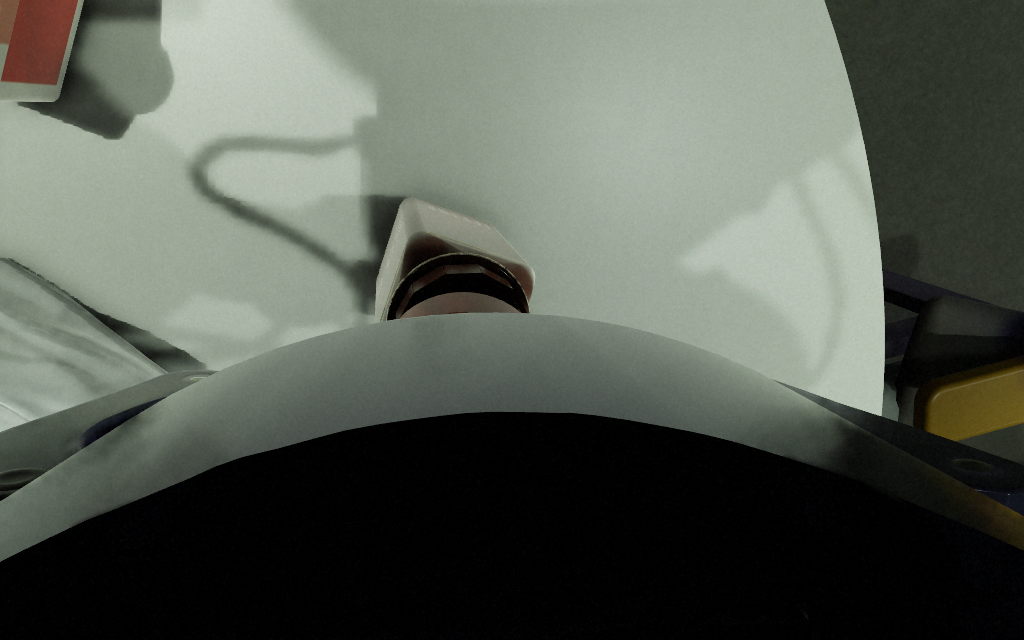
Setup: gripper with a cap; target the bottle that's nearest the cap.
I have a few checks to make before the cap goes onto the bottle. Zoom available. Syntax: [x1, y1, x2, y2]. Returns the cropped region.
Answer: [290, 180, 620, 510]
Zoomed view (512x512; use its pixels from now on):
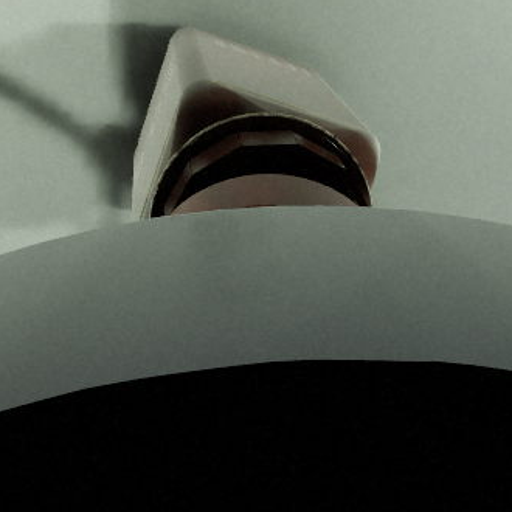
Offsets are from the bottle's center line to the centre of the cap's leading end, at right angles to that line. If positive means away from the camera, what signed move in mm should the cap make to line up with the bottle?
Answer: -4 mm
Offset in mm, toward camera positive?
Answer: -4 mm
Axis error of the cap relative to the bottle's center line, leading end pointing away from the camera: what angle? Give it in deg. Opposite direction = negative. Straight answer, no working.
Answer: -1.4
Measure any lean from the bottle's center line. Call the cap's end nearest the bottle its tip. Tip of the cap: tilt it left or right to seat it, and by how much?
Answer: Left by 7.1°
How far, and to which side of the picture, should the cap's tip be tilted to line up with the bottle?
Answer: 7.1° to the left
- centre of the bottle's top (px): [271, 246]
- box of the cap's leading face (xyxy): [137, 173, 397, 407]
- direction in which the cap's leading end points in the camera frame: [-0.07, -0.37, 0.93]
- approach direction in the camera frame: [-0.19, -0.31, 0.93]
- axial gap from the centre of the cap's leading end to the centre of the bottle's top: 10 mm
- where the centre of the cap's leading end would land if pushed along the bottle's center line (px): [262, 273]
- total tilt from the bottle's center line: 7.2 degrees
